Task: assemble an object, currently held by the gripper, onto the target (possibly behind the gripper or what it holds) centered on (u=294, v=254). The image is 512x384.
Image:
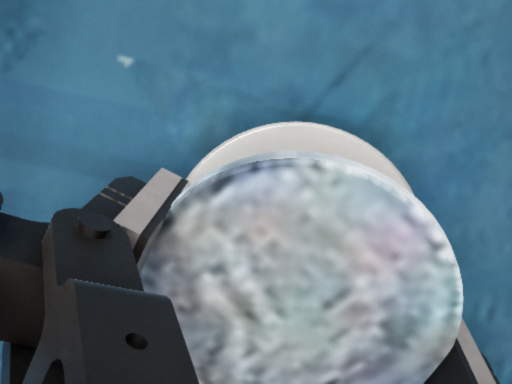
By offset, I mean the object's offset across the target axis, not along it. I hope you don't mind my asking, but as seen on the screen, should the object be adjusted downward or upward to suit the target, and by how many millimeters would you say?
Upward, 5.8 mm

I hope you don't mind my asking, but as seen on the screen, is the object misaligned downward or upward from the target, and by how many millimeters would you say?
Downward, 5.8 mm

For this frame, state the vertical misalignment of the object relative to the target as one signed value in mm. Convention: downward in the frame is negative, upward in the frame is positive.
-5.8 mm

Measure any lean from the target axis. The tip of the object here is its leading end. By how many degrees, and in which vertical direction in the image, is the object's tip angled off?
18° up

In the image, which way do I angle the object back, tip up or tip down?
Tip down

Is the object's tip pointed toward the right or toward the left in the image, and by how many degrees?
Toward the right, 5°

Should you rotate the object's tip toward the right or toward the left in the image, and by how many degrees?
Toward the left, 5°
